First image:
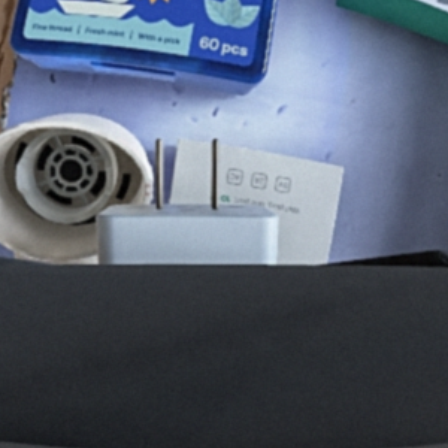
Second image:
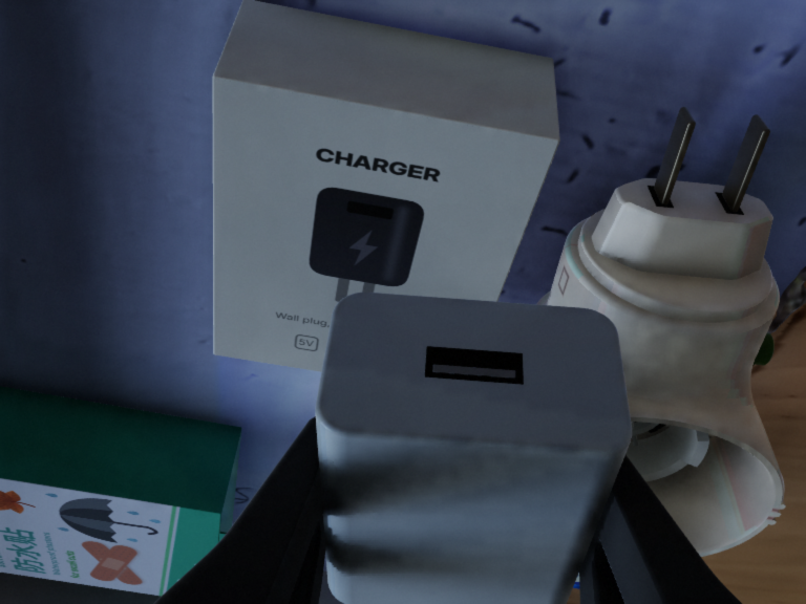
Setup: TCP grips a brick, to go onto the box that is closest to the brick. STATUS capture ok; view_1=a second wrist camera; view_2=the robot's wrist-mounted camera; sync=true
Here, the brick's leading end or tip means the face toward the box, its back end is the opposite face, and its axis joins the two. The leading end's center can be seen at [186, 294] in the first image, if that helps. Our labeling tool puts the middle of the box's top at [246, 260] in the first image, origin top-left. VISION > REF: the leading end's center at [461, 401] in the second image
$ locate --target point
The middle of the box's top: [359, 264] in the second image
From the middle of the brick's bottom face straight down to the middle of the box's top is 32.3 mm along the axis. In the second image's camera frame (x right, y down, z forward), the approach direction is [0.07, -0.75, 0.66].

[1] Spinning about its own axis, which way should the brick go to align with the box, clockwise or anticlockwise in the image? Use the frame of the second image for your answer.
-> It should go clockwise.

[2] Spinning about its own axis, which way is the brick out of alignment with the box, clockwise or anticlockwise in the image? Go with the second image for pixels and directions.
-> It's out anticlockwise.

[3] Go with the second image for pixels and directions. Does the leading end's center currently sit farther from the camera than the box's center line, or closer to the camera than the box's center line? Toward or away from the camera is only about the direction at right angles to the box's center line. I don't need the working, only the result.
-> closer

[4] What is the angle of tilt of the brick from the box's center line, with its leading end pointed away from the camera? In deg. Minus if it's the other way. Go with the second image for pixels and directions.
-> 2.6

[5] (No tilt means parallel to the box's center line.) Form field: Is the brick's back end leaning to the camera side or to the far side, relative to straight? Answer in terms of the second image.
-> The back end leans 2.6° to the camera side.

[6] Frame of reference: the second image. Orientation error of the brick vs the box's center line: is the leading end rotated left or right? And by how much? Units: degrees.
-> 0.1° right
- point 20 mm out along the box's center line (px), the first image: [255, 271]
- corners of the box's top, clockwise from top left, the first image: [177, 137], [344, 166], [304, 371], [148, 351]
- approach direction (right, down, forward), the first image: [0.03, -0.23, 0.97]
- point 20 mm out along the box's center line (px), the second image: [347, 347]
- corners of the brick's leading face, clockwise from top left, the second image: [344, 288], [607, 307], [552, 490], [349, 474]
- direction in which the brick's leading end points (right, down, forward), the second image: [0.07, -0.71, 0.70]
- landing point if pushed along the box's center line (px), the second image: [466, 258]
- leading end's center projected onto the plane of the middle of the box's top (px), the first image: [186, 270]
